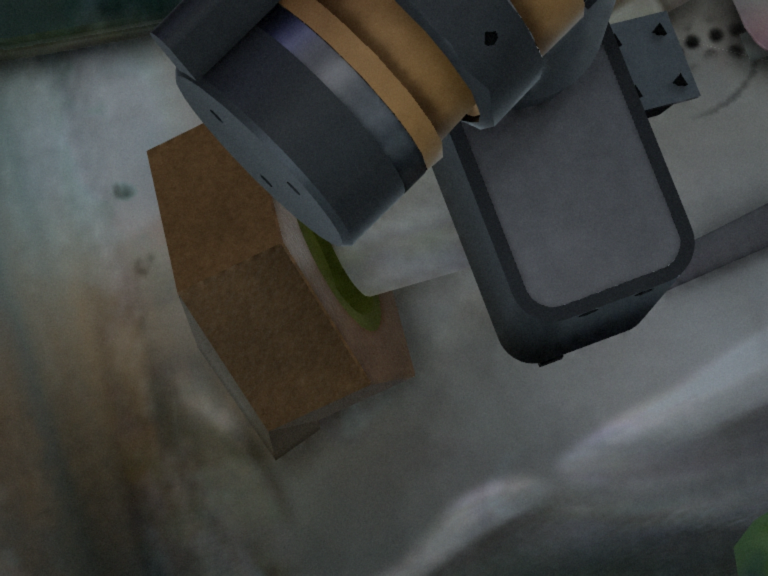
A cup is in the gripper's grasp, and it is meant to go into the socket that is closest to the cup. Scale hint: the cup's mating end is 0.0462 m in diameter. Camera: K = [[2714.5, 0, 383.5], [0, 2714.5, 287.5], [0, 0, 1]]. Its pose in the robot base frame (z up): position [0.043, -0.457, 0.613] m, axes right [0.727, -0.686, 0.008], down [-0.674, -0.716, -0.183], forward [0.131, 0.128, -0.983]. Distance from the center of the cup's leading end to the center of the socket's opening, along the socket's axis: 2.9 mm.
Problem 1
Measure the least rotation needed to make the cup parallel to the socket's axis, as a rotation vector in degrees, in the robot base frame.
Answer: [-1, -2, 2]
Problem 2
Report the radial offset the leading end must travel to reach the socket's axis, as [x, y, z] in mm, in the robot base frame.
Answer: [-1.4, -1.4, 2.4]
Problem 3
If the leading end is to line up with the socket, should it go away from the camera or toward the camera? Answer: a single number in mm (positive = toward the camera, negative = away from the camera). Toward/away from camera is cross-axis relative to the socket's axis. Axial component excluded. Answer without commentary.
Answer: 3
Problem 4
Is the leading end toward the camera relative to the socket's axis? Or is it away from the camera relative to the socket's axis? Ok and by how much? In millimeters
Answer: away, 3 mm
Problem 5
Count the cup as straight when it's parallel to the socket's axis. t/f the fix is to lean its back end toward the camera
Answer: true
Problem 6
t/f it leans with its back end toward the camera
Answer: false
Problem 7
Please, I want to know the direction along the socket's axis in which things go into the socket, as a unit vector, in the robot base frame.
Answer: [-0.88, 0.34, -0.32]
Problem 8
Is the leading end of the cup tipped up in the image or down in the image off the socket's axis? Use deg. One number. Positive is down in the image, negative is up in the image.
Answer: -2
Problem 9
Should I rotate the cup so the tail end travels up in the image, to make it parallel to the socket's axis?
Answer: yes
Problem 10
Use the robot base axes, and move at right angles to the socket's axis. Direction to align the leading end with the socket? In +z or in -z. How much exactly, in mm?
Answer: +z, 2 mm
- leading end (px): (342, 233)
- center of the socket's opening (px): (334, 241)
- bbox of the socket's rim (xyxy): [294, 169, 372, 314]
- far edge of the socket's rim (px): (352, 233)
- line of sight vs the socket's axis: 75°
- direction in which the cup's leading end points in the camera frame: [-0.90, 0.38, 0.21]
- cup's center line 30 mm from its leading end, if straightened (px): (426, 193)
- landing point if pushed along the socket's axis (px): (334, 237)
